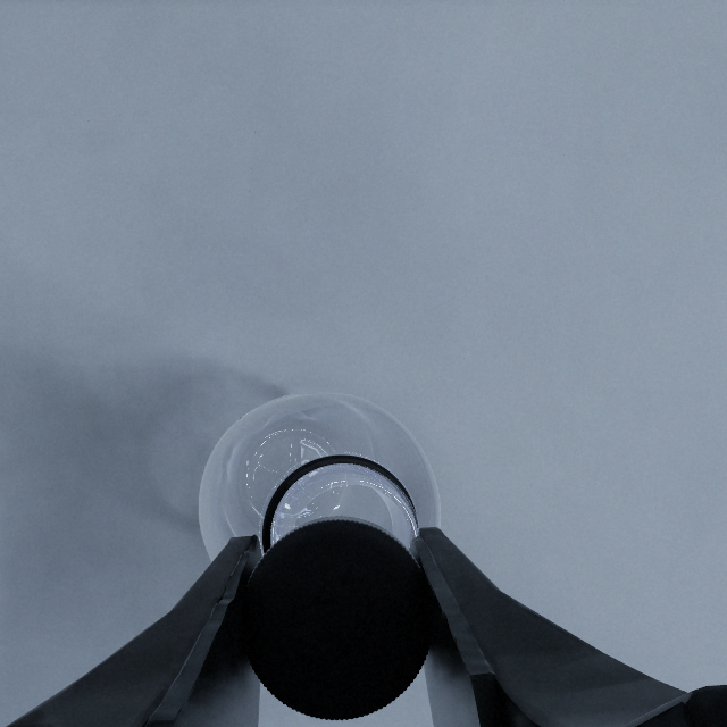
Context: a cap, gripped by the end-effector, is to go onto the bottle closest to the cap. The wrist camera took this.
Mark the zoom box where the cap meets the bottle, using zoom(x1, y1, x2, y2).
zoom(160, 357, 530, 727)
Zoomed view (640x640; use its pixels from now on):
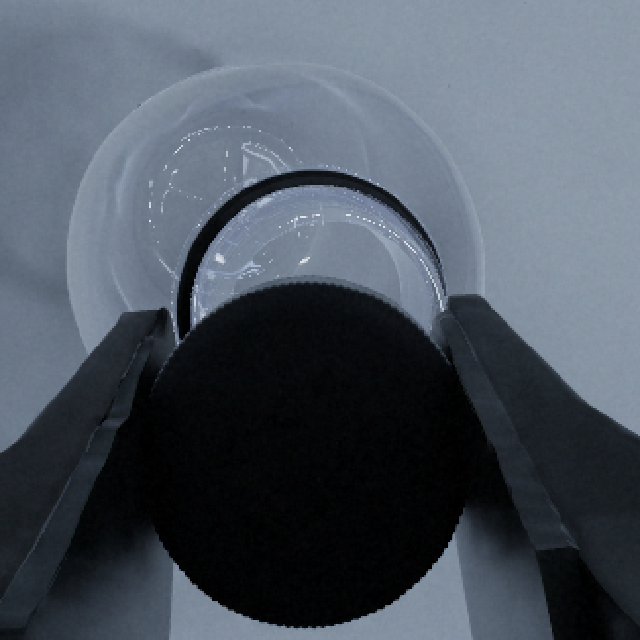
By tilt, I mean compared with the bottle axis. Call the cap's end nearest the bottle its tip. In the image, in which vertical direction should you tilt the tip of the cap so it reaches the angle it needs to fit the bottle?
Up
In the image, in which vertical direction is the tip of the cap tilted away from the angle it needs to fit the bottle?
Down
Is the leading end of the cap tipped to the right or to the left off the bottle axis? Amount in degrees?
8° right
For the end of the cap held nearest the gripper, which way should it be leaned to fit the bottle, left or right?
right
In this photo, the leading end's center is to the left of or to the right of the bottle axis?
Left
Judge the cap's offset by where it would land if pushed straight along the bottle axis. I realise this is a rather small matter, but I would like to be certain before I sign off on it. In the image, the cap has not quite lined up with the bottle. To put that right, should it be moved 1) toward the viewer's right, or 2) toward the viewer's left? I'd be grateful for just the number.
1
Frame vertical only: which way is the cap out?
Toward the bottom
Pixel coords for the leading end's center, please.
(308, 432)
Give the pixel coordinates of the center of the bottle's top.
(330, 328)
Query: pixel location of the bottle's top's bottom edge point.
(330, 451)
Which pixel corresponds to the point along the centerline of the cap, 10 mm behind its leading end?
(306, 447)
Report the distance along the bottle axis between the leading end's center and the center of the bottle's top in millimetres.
Hard to tell from nearly end-on: probably 0 to 9 mm. A look from the side would help.
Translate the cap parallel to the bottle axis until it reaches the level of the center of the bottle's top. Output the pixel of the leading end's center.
(300, 416)
